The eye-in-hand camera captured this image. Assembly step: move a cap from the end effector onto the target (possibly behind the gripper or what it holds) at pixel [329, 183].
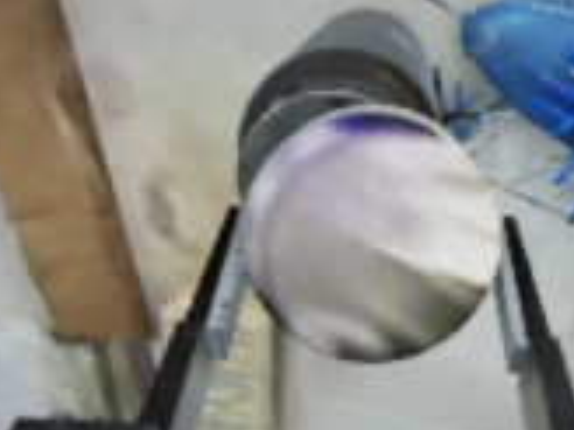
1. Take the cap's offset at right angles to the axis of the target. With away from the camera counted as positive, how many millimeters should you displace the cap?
-4.2 mm
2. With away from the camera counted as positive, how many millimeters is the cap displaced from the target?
4.2 mm
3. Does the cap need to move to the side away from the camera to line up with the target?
No
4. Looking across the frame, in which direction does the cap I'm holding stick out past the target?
To the right.
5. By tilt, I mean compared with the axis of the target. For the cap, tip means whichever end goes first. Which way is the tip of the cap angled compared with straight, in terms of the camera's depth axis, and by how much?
Away from the camera, 8°
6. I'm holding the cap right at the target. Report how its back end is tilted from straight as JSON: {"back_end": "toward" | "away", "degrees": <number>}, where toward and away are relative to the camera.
{"back_end": "toward", "degrees": 8}
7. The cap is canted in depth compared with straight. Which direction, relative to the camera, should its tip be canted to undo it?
Toward the camera
